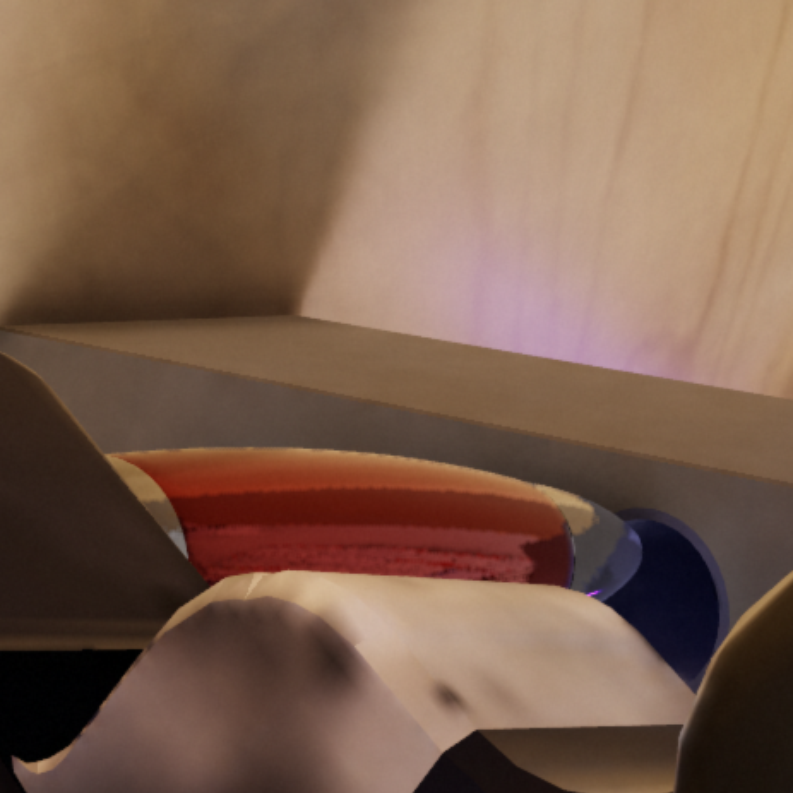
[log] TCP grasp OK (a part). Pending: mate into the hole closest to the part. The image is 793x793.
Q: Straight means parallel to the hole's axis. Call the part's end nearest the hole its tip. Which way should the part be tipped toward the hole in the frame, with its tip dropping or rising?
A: rising
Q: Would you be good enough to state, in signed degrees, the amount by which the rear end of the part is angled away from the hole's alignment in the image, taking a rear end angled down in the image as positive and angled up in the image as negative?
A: -4°
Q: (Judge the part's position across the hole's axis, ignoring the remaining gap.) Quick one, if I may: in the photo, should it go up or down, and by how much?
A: Down, 4.1 mm
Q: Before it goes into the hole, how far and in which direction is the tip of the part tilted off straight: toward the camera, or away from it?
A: 8° away from the camera
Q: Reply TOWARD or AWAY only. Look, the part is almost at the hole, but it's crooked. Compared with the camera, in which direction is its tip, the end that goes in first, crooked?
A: AWAY
